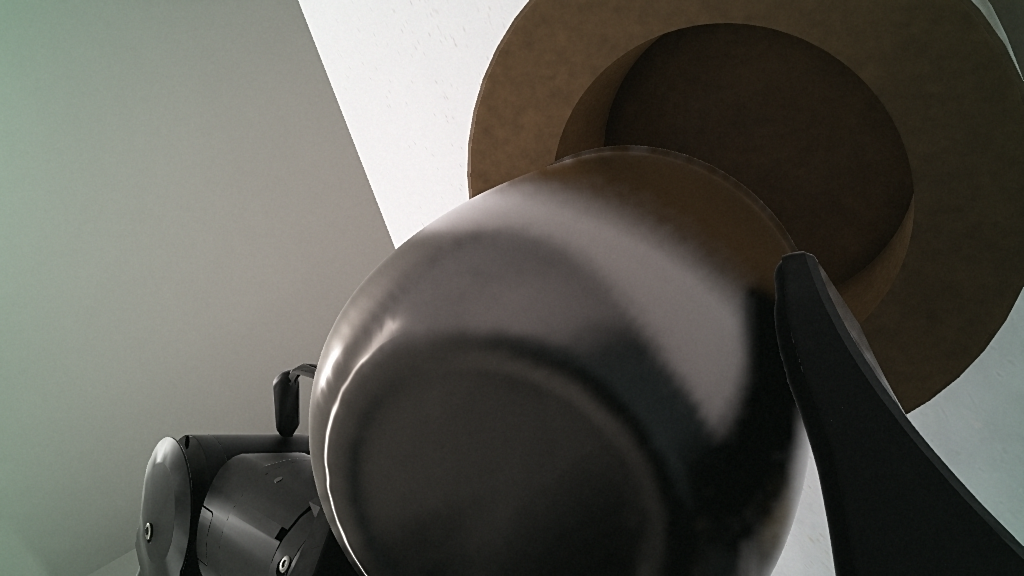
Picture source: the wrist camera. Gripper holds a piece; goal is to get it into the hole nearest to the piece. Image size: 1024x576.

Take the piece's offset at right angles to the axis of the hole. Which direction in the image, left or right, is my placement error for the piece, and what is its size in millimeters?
Left, 10.6 mm

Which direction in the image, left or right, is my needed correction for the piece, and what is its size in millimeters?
Right, 10.6 mm

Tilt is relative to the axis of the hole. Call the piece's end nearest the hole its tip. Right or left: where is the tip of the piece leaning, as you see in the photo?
left

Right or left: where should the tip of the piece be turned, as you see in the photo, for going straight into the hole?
right

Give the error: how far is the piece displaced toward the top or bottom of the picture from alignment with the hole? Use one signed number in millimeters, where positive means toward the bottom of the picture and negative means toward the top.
+17.3 mm

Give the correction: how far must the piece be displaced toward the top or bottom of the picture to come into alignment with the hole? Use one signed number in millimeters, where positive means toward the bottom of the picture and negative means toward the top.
-17.3 mm

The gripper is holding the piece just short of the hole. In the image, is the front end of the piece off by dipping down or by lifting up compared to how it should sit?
down

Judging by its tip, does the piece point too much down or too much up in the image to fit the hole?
down
